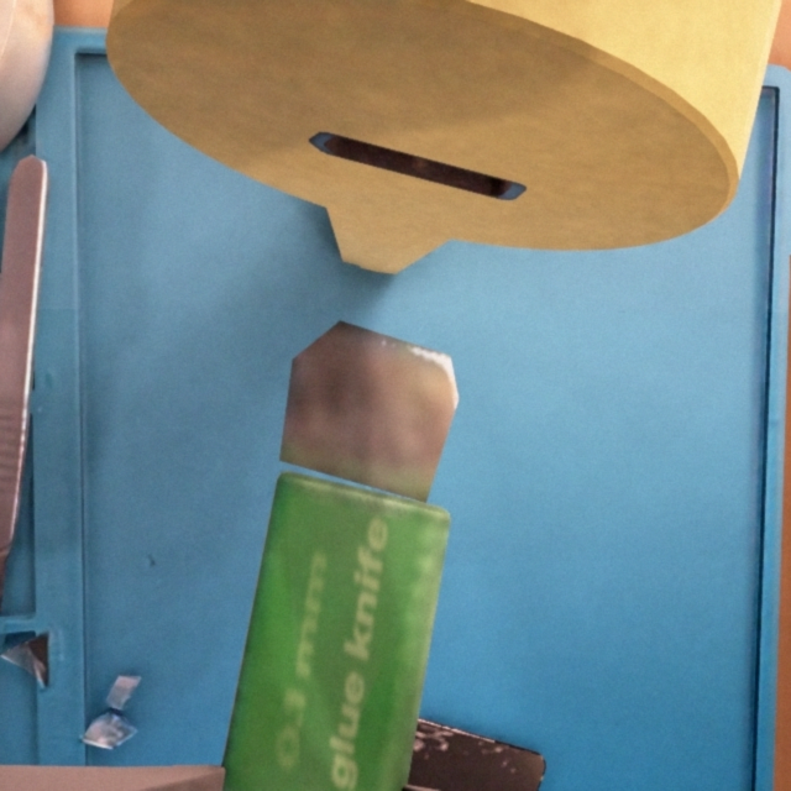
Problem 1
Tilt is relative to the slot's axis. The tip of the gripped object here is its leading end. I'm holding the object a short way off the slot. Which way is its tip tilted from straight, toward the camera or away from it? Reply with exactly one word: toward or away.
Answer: away

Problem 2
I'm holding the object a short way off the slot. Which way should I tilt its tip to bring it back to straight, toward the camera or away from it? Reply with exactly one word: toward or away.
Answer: toward

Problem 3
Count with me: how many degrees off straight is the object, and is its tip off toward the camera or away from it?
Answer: 2 degrees, away from the camera.

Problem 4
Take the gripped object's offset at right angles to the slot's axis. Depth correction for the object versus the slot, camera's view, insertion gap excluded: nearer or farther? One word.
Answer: farther

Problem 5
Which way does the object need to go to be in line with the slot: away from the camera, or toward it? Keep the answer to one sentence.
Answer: It needs to go away from the camera.

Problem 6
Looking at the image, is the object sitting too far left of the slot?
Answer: No

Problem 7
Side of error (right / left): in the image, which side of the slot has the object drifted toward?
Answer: Right

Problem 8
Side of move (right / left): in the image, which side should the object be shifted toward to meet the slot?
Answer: Left

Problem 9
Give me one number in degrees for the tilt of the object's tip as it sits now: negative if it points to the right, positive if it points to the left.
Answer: +2°

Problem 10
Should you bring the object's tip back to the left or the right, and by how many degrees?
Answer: The right, 2°

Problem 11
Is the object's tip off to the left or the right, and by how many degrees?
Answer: The left, 2°
